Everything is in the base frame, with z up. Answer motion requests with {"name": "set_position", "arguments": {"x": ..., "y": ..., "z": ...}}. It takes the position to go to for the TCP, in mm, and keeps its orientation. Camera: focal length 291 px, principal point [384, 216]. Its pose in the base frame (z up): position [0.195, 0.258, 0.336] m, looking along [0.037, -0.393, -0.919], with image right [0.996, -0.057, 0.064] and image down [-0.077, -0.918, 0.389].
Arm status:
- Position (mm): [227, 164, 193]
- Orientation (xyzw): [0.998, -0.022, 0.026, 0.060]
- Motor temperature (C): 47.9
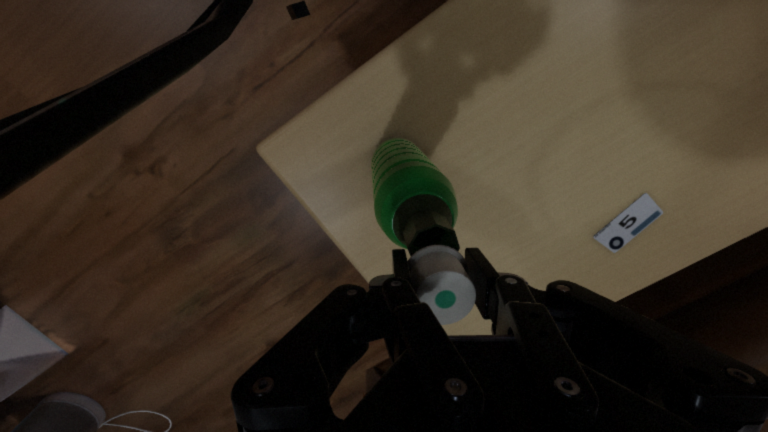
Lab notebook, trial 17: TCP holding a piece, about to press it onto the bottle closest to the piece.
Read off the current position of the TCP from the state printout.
[227, 164, 193]
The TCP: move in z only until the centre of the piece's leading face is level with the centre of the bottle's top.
{"name": "set_position", "arguments": {"x": 227, "y": 164, "z": 187}}
